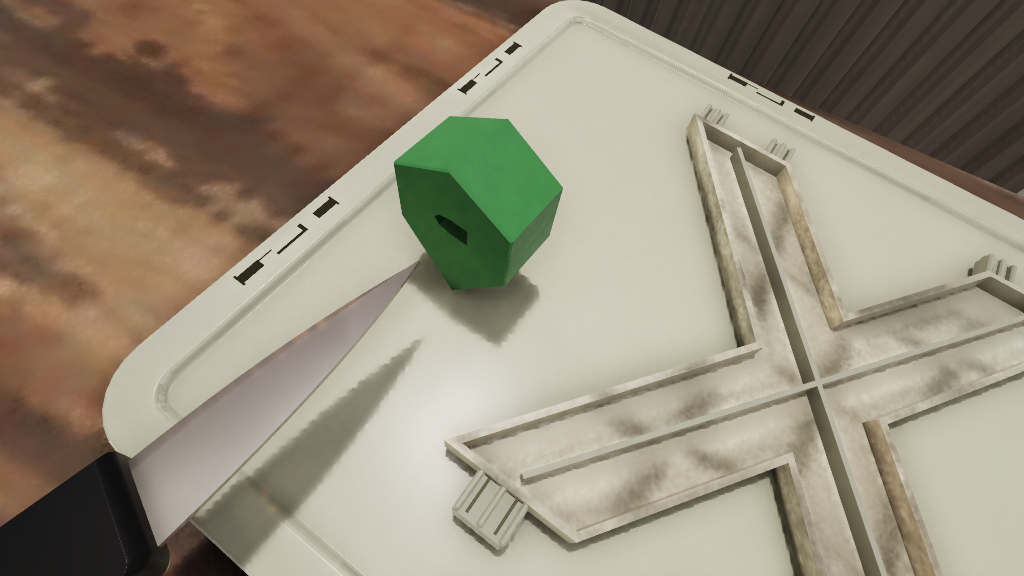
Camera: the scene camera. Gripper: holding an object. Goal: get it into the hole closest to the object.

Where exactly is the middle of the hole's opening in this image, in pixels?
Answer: (450, 227)
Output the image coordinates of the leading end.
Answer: (419, 261)
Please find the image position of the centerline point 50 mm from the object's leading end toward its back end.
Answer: (236, 418)
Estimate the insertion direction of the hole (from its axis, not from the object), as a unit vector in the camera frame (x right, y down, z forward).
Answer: [0.59, -0.68, 0.43]
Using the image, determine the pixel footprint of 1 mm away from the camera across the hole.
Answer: 1.7
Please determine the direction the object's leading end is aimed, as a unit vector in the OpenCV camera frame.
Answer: [0.61, -0.63, 0.49]
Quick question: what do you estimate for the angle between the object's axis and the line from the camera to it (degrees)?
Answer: 66°
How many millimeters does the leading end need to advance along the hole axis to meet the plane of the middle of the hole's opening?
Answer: 11.8 mm
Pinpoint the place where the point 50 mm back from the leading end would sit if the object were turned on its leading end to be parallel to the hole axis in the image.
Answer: (248, 427)
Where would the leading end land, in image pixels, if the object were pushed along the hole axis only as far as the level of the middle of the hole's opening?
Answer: (451, 230)
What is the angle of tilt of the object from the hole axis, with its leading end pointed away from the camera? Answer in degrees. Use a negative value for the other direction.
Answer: +3
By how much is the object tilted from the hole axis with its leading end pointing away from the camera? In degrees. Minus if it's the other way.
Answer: +3
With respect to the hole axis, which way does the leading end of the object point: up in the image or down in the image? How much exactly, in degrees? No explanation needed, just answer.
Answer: Down, 3°
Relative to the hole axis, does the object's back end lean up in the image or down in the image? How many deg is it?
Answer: Up, 3°
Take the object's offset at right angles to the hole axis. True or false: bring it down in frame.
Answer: False
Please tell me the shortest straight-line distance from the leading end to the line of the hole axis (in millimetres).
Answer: 1.0 mm
